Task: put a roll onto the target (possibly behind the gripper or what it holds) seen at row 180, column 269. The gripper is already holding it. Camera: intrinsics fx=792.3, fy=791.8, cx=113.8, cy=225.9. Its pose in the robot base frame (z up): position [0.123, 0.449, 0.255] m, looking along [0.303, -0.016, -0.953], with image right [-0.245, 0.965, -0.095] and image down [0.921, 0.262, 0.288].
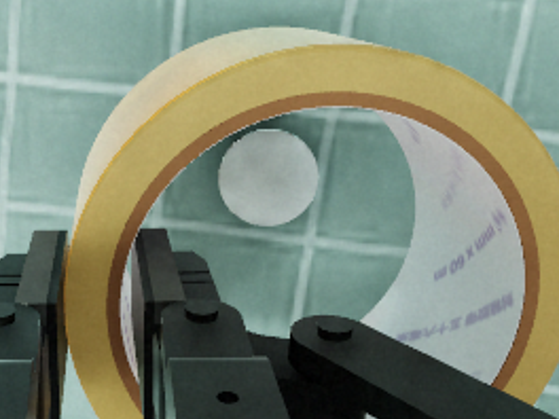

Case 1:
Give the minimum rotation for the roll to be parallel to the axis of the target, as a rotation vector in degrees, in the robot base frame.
[6, 1, 0]

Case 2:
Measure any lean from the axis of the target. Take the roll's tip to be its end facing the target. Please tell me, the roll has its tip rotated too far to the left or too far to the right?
Too far to the left.

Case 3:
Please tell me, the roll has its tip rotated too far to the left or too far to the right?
Too far to the left.

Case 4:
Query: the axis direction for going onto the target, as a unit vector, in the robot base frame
[0.00, 0.00, -1.00]

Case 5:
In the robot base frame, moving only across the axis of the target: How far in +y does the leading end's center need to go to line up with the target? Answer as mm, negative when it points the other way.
3

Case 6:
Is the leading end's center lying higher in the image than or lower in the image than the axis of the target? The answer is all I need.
lower

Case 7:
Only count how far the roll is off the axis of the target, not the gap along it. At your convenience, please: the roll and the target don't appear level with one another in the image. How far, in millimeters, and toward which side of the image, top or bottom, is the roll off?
Toward the bottom, 3 mm

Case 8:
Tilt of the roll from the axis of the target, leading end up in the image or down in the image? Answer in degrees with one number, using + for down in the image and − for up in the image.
0

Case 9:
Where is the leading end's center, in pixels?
(266, 222)

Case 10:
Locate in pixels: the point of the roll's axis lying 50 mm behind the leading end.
(316, 299)

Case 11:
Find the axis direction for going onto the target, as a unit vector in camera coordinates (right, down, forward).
[0.09, -0.29, 0.95]

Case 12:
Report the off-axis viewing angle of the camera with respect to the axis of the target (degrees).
14 deg

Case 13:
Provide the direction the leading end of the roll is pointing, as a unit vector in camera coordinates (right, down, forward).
[0.00, -0.29, 0.96]

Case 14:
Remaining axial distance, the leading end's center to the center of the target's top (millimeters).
Hard to tell when looking along the axis: probably 18 to 42 mm. A look from the side would help.

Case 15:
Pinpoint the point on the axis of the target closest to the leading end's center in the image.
(281, 212)

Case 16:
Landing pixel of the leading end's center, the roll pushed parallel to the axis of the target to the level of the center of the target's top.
(256, 188)

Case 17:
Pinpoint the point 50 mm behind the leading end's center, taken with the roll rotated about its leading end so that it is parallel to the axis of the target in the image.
(289, 297)
